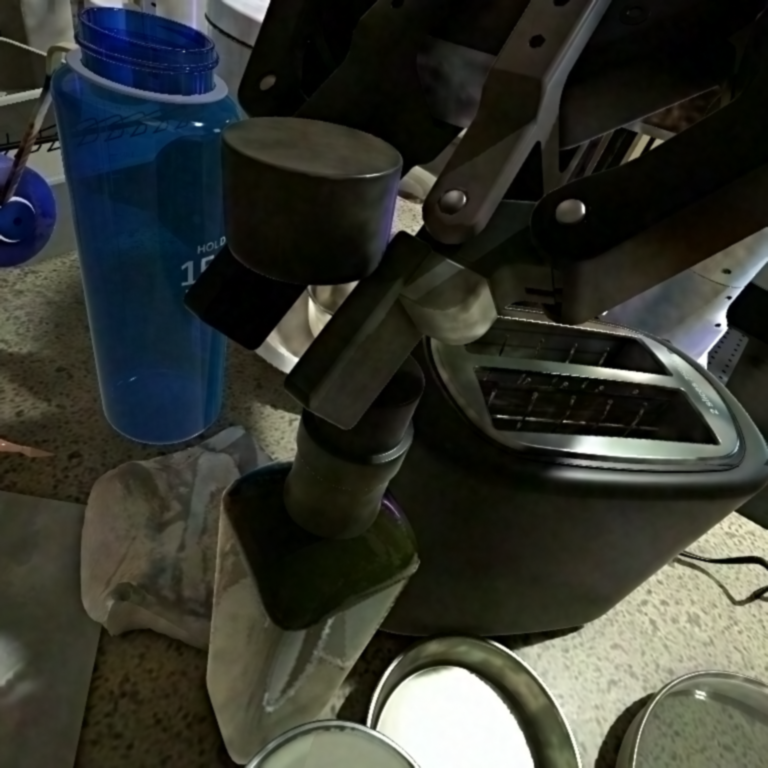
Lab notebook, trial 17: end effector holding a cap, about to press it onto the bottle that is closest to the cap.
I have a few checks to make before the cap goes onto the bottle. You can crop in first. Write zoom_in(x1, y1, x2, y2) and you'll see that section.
zoom_in(100, 50, 570, 520)
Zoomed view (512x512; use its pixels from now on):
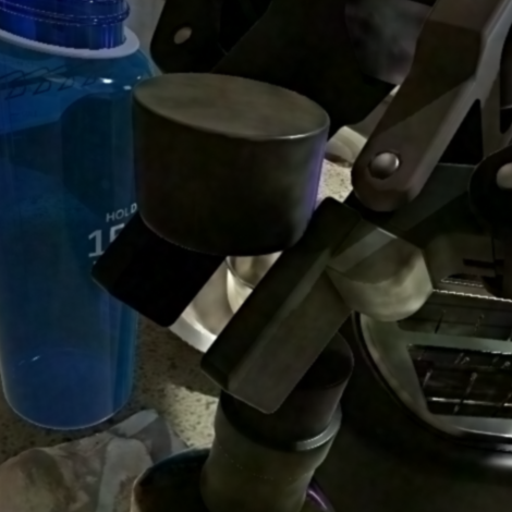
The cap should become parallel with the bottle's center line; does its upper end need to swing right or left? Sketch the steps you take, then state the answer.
Leading end at (226, 215)
10 mm back along its center line: (230, 158)
If it were straight, that would be at (236, 161)
The difference has a component of 6.7 px left
At about 6.23 px/mm, that's 6.7 / 6.23 = 1.1 mm
Its upper end leans asin(1.1 / 10) = 6° that way, so its leading end points right
=> right
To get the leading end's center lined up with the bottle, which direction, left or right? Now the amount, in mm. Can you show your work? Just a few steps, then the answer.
Leading end at (226, 215), bottle at (301, 347)
Gap along the axis ≈ 28.6 mm
Pushed straight on, it lands at (204, 335)
Its miss has a component of 96.9 px left
Scale that way ≈ 4.66 px/mm
Offset = 96.9 / 4.66 = 20.8 mm
=> 20.8 mm right
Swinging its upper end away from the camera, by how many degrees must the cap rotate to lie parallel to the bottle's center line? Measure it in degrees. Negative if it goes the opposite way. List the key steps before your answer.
Leading end at (226, 215)
10 mm back along its center line: (230, 158)
If it were straight, that would be at (236, 161)
The difference has a component of 1.2 px away from the camera
At about 2.65 px/mm, that's 1.2 / 2.65 = 0.5 mm
Its upper end leans asin(0.5 / 10) = 3° that way, so its leading end points towards the camera
=> -3
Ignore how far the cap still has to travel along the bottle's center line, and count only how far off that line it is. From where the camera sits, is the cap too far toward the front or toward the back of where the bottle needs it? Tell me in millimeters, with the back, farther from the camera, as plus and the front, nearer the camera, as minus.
-4.4 mm
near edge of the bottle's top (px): (294, 387)
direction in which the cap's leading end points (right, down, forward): [-0.16, 0.75, 0.64]
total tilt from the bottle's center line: 7°
